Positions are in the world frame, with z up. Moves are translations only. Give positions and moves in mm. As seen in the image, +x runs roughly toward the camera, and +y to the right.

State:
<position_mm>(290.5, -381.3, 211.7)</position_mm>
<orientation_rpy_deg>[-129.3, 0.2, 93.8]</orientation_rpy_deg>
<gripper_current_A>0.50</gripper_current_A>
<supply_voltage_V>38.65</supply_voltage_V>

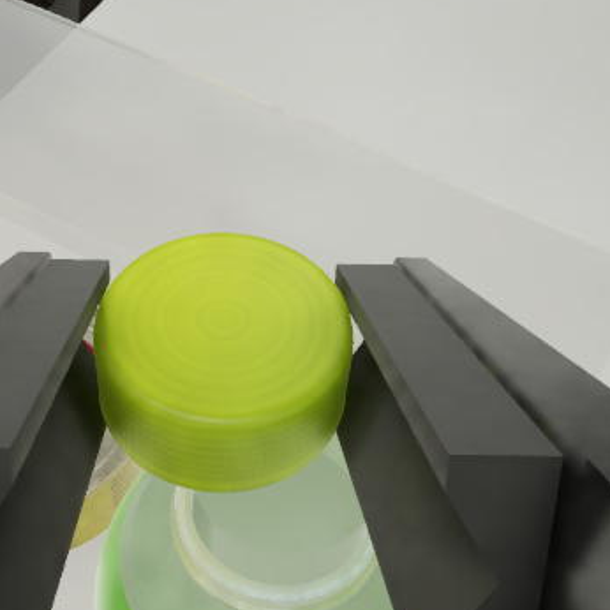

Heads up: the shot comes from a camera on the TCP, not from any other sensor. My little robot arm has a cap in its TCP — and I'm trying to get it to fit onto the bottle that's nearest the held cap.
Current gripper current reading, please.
0.50 A
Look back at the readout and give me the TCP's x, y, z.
(290.5, -381.3, 211.7)
